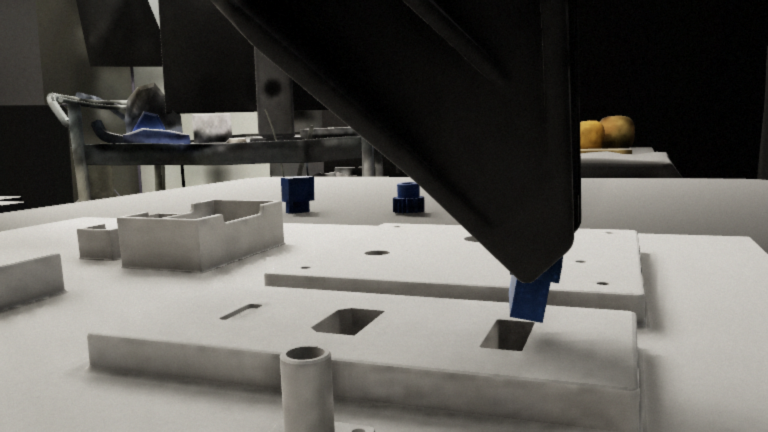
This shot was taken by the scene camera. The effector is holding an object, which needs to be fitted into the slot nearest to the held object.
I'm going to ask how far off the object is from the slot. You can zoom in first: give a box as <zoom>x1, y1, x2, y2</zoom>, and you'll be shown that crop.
<zoom>390, 210, 560, 380</zoom>
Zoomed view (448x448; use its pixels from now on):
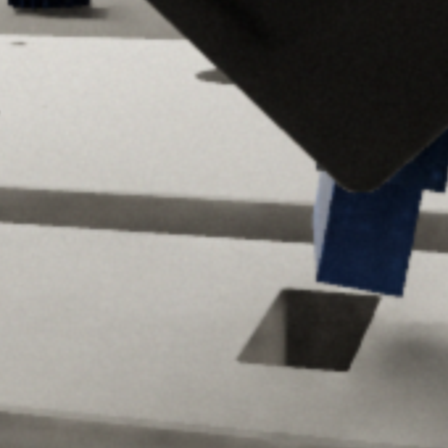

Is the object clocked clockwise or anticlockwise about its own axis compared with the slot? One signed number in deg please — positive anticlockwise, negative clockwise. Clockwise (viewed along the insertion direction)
10

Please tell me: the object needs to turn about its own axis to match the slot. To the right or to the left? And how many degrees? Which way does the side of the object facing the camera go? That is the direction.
10° left

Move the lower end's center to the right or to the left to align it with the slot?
left
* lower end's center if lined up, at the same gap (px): [313, 244]

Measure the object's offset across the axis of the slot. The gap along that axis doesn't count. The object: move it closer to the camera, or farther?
Farther

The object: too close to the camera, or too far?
Too close
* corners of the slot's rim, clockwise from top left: [282, 286], [382, 294], [348, 371], [235, 361]
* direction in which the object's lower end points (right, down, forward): [-0.12, 0.97, 0.19]

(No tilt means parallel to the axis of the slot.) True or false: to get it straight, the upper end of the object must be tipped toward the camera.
False

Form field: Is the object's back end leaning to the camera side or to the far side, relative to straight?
The back end leans 2° to the camera side.
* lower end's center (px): [354, 254]
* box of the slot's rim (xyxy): [235, 286, 382, 371]
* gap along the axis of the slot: 6.7 mm
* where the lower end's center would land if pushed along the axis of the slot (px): [354, 337]
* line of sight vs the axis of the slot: 73°
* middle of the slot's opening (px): [312, 325]

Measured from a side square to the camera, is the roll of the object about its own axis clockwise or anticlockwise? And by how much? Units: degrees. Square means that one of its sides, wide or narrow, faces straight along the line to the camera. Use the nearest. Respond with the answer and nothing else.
5° anticlockwise

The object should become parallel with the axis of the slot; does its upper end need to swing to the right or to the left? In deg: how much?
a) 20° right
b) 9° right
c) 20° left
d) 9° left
d

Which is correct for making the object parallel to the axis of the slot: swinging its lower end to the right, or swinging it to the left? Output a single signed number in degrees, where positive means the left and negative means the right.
-9
